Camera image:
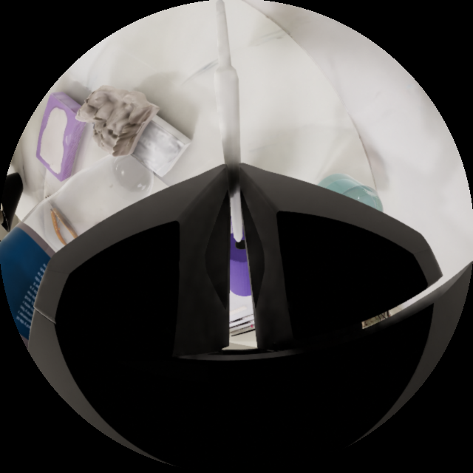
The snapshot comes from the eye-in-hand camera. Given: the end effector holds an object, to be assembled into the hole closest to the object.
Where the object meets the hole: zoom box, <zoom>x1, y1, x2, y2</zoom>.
<zoom>200, 190, 300, 290</zoom>
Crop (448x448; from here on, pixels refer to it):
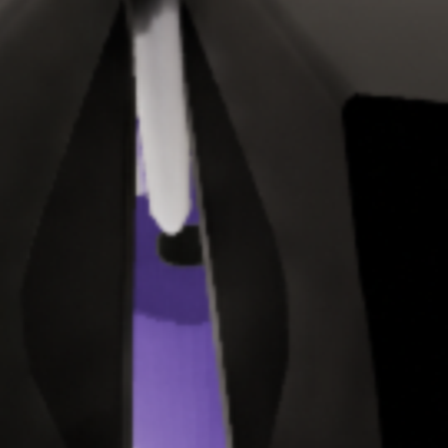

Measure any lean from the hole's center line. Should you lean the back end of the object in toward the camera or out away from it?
away

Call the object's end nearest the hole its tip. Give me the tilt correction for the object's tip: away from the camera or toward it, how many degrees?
Toward the camera, 5°

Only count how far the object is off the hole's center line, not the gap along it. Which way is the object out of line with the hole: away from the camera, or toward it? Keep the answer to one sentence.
It is out of line toward the camera.

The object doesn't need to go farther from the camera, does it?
Yes, it does.
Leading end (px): [171, 227]
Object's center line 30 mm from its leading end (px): [158, 49]
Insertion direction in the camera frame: [0.06, 0.77, 0.63]
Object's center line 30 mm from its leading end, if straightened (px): [157, 39]
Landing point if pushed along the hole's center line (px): [175, 275]
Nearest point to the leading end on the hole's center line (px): [190, 197]
